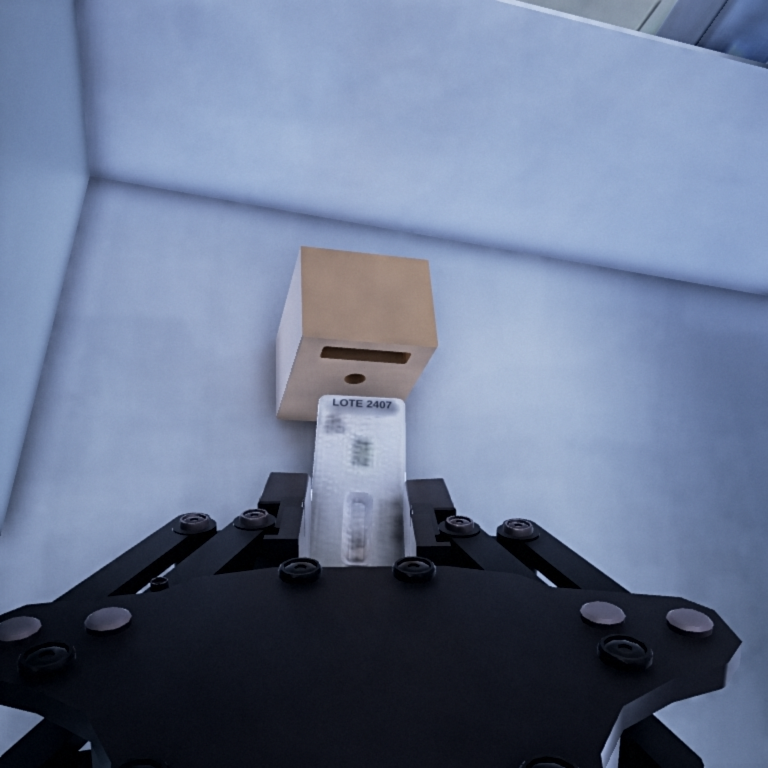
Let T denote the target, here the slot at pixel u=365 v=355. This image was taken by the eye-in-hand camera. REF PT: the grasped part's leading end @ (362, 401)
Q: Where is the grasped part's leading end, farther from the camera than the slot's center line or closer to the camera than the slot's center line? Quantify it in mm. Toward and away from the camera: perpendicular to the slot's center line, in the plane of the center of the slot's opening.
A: Farther, 9 mm

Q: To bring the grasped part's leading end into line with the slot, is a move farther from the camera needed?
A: No

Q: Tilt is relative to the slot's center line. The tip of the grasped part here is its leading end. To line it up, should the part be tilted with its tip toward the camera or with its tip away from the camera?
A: Tilt it 10° with its tip toward the camera.

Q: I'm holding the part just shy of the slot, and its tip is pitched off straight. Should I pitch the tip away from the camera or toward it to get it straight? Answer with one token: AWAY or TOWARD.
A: TOWARD

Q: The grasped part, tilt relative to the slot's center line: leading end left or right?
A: Right

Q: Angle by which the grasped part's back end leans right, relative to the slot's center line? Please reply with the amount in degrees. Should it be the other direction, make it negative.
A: -4

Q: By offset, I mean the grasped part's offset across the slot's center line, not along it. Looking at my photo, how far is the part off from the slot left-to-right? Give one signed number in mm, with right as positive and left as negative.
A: -2 mm

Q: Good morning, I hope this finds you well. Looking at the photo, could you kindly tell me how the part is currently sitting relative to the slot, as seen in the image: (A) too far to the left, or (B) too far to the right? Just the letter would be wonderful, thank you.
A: A

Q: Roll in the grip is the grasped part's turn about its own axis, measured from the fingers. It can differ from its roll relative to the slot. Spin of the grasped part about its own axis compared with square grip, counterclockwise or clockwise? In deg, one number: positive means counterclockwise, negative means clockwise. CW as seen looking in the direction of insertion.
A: -1

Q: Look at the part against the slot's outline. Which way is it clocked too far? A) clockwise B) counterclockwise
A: B

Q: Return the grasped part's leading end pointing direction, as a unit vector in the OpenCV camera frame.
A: [0.01, -0.79, 0.62]

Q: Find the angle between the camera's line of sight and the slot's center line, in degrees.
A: 59 degrees

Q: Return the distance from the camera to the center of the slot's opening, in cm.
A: 18.1 cm

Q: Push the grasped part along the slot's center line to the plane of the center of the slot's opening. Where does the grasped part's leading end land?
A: (360, 374)

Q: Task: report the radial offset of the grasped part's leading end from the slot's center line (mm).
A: 9 mm

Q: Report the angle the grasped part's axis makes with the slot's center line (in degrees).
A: 11 degrees
